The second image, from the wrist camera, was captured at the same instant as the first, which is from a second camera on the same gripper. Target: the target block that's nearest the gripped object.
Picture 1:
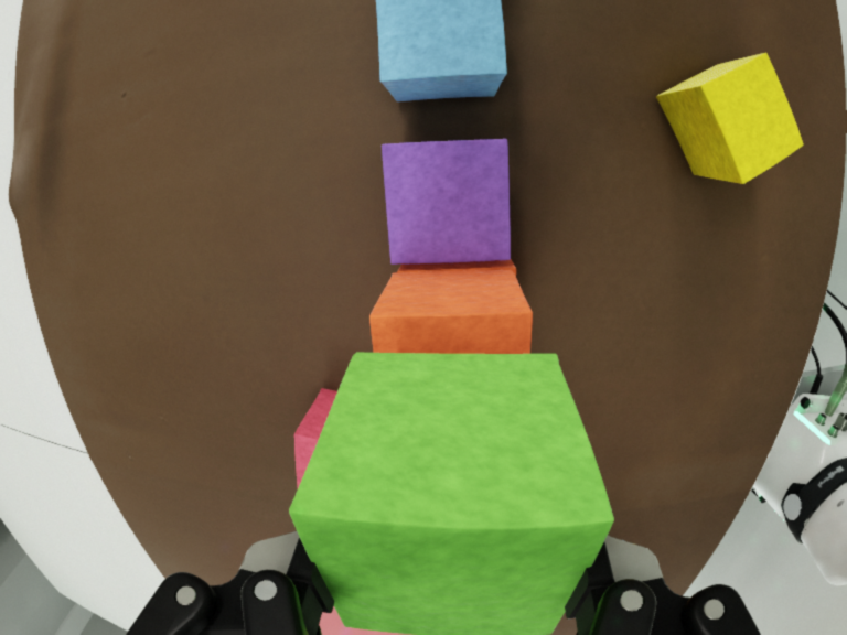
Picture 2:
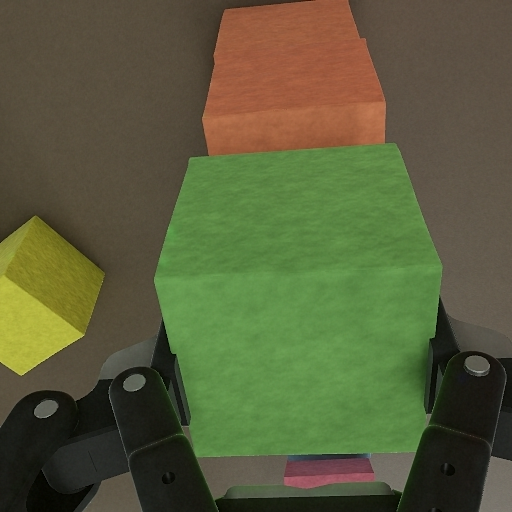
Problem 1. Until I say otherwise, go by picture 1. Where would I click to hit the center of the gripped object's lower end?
[455, 430]

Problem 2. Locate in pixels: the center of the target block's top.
[452, 386]

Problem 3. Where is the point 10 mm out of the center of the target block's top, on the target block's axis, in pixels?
[452, 400]

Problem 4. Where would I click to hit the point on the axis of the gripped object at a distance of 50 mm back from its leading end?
[450, 557]

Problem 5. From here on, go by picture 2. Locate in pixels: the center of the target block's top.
[298, 187]

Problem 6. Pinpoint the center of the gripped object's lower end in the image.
[296, 235]

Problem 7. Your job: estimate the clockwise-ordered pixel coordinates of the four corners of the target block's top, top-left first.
[199, 116], [387, 99], [383, 248], [227, 258]

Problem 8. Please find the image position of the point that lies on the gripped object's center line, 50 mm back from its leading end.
[301, 342]

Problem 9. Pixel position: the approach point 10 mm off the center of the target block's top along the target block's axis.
[299, 202]

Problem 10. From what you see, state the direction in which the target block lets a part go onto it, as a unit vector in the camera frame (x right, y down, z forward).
[0.04, -0.64, 0.77]

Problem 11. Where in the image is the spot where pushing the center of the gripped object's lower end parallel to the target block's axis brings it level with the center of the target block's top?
[295, 187]

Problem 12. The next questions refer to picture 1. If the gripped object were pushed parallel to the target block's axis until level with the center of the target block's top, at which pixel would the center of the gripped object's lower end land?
[455, 386]

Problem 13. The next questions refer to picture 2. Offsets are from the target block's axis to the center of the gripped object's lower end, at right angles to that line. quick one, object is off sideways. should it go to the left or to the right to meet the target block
to the right

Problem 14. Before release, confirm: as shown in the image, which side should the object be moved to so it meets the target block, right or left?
Right

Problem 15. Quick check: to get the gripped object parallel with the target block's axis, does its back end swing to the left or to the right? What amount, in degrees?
left, 1 deg

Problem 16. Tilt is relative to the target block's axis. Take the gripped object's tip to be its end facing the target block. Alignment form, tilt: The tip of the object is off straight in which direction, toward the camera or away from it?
The tip is off straight by 4° away from the camera.

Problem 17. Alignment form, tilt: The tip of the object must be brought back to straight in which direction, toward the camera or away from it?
The tip must be brought back 4° toward the camera.

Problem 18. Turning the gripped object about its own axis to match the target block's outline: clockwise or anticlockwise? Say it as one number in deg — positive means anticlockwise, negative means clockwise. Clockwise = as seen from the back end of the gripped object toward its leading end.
1

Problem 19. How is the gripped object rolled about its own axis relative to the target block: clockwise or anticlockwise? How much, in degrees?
clockwise, 1 deg

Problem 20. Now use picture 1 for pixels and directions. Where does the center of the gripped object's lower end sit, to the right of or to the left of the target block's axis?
right

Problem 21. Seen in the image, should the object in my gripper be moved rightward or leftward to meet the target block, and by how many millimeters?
Leftward, 1.1 mm
